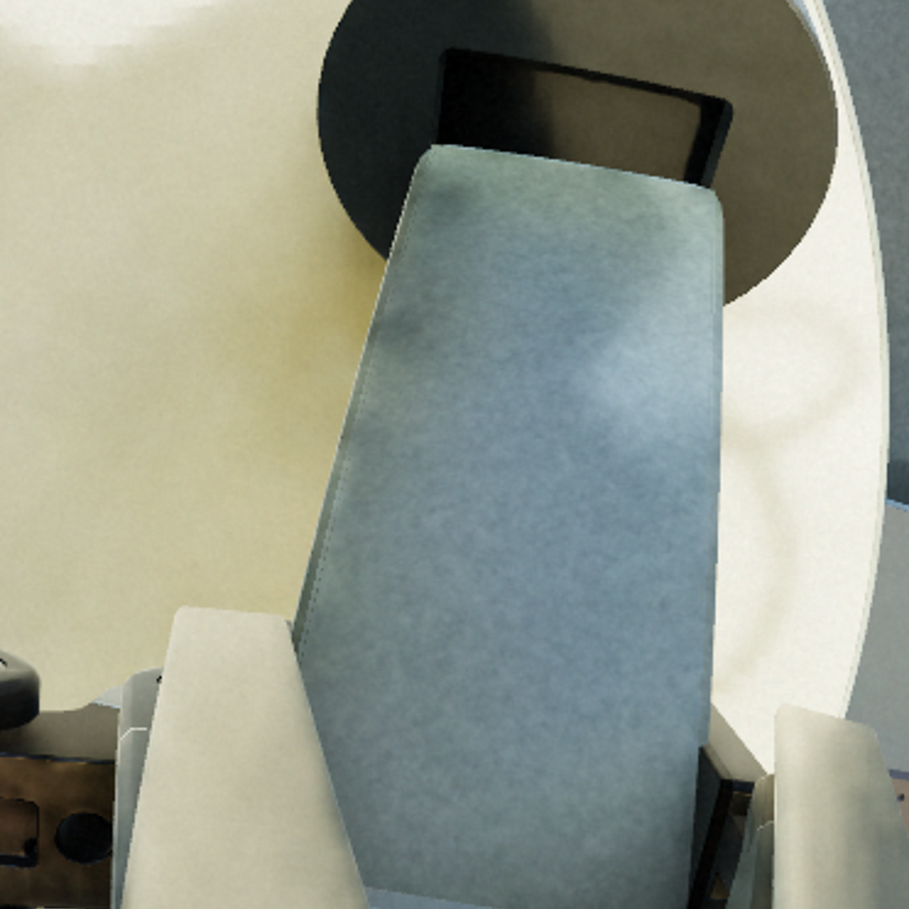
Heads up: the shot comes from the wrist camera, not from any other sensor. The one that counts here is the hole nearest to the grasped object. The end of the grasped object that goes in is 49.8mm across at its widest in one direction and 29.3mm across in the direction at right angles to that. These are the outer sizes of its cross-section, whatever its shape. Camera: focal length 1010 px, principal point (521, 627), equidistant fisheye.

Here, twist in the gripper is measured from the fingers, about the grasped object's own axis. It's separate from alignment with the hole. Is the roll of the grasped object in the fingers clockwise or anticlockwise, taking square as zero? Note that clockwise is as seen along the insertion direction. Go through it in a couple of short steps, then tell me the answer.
Across its leading end, its midline runs from (434, 201) to (695, 244)
Square in the fingers, that would run from (434, 196) to (694, 249)
So it's rolled about 3° anticlockwise
Final answer: Anticlockwise
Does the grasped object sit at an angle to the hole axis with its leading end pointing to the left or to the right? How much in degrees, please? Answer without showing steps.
Right, 1°
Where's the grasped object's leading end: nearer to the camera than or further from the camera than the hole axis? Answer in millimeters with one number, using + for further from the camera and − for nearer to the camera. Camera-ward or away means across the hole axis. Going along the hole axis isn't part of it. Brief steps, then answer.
Leading end at (565, 220), hole at (574, 144)
Gap along the axis ≈ 13.8 mm
Pushed straight in, it lands at (570, 180)
Its miss has a component of 36.3 px further from the camera
Scale that way ≈ 4.65 px/mm
Offset = 36.3 / 4.65 = 7.8 mm
Final answer: +7.8
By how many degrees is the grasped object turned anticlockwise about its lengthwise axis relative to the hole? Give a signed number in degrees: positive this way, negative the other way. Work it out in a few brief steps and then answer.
Across its leading end, its midline runs from (434, 201) to (695, 244)
Matched to the hole, that would run from (434, 198) to (694, 247)
So it's rolled about 1° anticlockwise
Final answer: +1
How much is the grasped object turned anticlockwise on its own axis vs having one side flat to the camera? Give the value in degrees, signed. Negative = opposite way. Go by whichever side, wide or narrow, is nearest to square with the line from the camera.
-2
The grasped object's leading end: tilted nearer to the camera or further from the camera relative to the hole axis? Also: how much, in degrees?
Nearer, 8°
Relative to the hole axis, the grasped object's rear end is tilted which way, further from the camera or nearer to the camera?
Further
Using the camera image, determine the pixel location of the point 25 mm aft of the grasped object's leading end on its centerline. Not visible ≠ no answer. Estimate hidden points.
(550, 325)
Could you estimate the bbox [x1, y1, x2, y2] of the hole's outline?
[424, 45, 737, 239]
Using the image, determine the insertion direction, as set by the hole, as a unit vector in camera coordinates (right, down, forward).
[0.10, -0.83, 0.55]
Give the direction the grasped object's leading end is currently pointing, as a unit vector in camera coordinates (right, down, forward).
[0.12, -0.90, 0.42]
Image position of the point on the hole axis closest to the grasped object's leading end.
(569, 183)
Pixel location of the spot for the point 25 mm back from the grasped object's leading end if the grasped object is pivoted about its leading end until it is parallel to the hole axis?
(554, 308)
